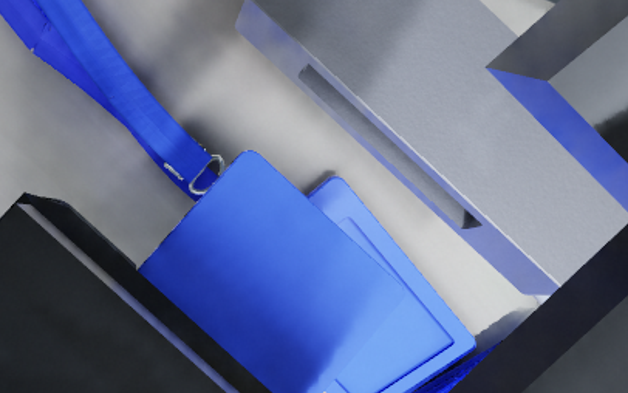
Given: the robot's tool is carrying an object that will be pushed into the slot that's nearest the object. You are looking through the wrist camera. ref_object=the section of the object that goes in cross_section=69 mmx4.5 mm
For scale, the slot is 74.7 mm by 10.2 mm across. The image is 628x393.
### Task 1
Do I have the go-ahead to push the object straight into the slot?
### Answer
Yes. It's lined up and straight, so push it straight in.
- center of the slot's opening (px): [387, 149]
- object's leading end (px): [328, 219]
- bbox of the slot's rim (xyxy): [296, 62, 483, 229]
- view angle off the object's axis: 70°
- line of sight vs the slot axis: 62°
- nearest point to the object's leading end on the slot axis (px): [325, 219]
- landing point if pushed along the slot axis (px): [391, 148]
